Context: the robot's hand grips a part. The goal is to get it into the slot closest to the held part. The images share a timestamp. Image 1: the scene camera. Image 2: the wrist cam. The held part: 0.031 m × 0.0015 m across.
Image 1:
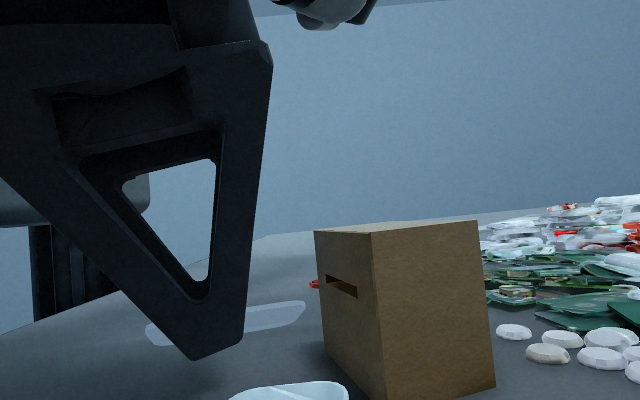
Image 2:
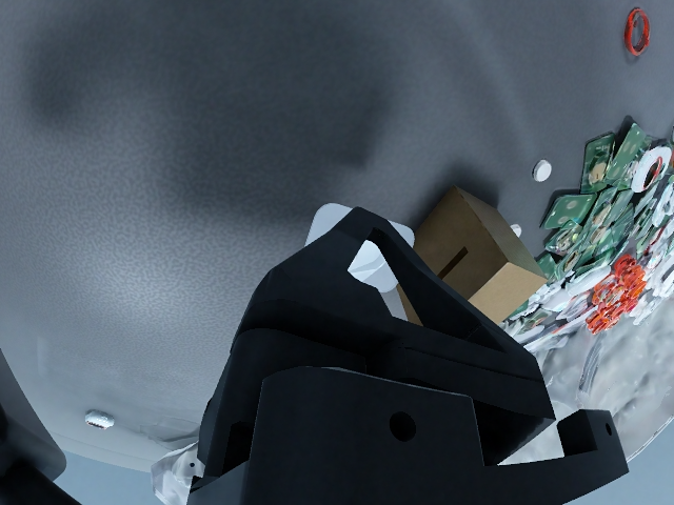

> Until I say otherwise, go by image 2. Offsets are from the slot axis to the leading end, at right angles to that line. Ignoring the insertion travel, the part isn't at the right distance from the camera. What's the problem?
It's too far from the camera.
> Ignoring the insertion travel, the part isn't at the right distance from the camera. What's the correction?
Bring it closer to the camera.
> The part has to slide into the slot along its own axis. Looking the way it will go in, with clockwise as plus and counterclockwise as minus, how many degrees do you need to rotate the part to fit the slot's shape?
+26°
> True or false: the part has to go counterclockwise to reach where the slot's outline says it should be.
False.
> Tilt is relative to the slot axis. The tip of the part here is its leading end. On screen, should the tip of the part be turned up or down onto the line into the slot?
down
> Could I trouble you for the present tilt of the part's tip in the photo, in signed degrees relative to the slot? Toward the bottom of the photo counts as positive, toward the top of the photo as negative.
-2°
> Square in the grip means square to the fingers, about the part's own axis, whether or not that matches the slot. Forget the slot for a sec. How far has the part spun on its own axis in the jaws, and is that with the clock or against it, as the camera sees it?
27 degrees against the clock
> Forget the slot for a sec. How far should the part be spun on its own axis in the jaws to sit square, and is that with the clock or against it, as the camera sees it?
27 degrees with the clock
